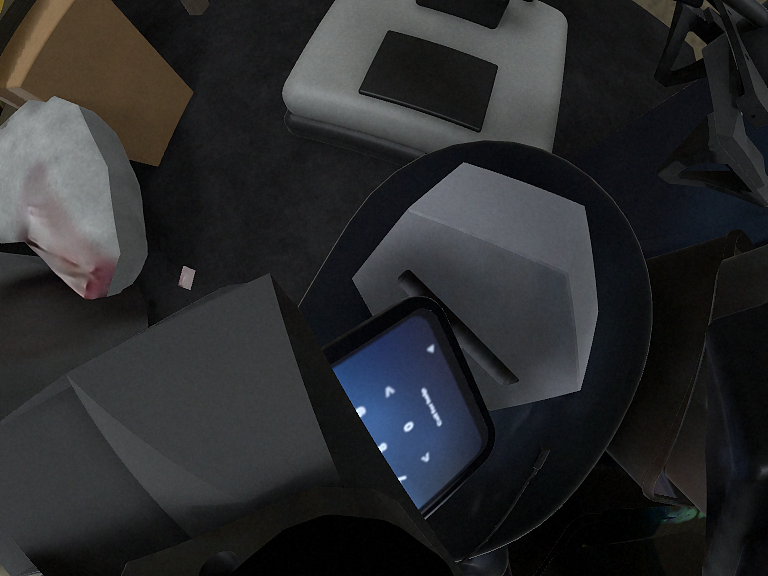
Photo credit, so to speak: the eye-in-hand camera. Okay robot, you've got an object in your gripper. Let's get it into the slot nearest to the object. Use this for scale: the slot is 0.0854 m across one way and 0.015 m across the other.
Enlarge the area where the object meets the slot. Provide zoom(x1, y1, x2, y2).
zoom(330, 170, 670, 510)
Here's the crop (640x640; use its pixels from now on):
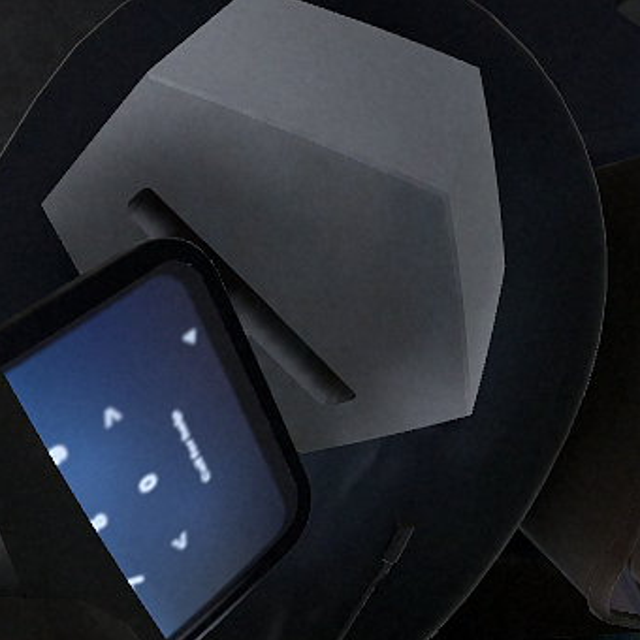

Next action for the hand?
Tilt the object's rear end 15° right, pivoting on its leading end. Turn it 15° counterclockwise, as seen from its rear end. Shift the object 11.9 mm left and 17.8 mm farther from the camera. Then slide it straight in.
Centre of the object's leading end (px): [255, 380]
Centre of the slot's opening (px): [244, 306]
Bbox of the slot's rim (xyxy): [120, 184, 359, 408]
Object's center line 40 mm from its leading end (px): [122, 492]
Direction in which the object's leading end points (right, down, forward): [0.76, -0.43, 0.49]
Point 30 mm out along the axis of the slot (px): [191, 387]
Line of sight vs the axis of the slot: 53°
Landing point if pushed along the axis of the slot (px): [304, 291]
